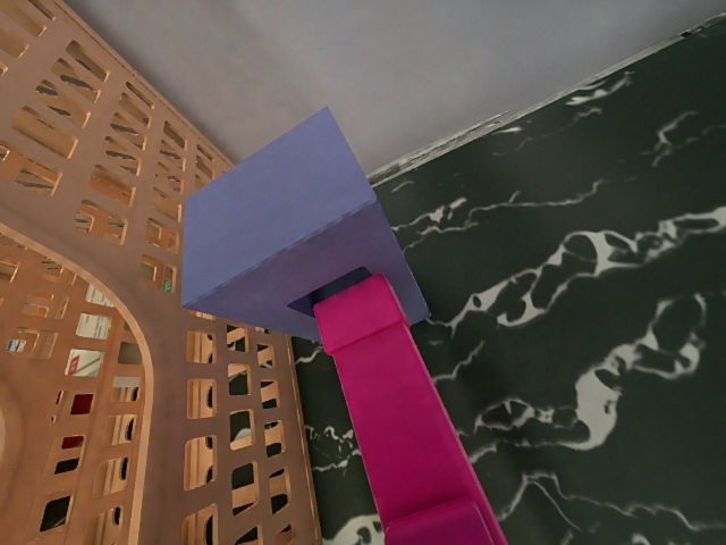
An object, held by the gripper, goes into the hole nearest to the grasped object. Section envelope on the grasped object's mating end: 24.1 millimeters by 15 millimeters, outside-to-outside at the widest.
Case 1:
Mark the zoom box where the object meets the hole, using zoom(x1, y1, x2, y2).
zoom(190, 145, 590, 545)
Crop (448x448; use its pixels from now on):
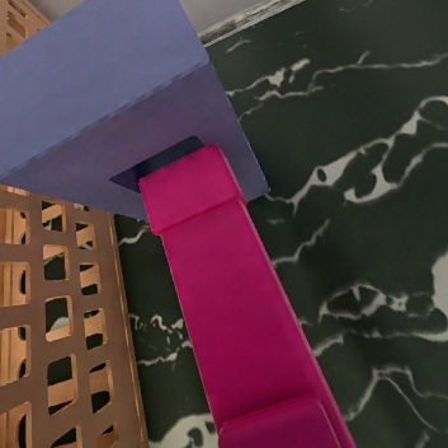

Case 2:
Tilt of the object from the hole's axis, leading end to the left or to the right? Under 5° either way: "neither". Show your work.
Leading end at (184, 167)
50 mm back along its center line: (262, 381)
If it were straight, that would be at (262, 382)
The difference has a component of 0.9 px to the right
At about 5.0 px/mm, that's 0.9 / 5.0 = 0.2 mm
Its tail end leans asin(0.2 / 50) = 0° that way
Answer: neither

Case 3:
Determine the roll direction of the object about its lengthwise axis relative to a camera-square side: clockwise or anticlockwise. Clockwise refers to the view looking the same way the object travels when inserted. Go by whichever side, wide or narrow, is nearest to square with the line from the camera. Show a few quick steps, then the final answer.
Across its leading end, its midline runs from (148, 185) to (221, 149)
Square to the camera, that would run from (144, 182) to (222, 153)
So it's rolled about 13° anticlockwise
Answer: anticlockwise

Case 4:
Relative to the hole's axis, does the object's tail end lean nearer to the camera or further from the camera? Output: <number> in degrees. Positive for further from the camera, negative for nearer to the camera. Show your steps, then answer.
If it were straight, the object would be seen about 65° from end-on
It's seen about 66° from end-on
Its tail end leans 66 - 65 = 1° further from the camera, so its leading end points nearer to the camera
Answer: 1

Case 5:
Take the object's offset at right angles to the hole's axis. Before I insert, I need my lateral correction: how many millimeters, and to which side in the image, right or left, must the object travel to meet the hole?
5.4 mm, left

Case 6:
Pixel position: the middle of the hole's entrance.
(164, 167)

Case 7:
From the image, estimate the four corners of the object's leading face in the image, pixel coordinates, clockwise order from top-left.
(135, 178), (214, 139), (227, 158), (159, 191)

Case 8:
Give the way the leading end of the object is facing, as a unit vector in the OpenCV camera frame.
[-0.33, -0.81, 0.48]

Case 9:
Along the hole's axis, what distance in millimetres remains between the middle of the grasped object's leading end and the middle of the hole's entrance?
2.1 mm

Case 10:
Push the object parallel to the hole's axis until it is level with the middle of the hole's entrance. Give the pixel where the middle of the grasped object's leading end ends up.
(181, 161)
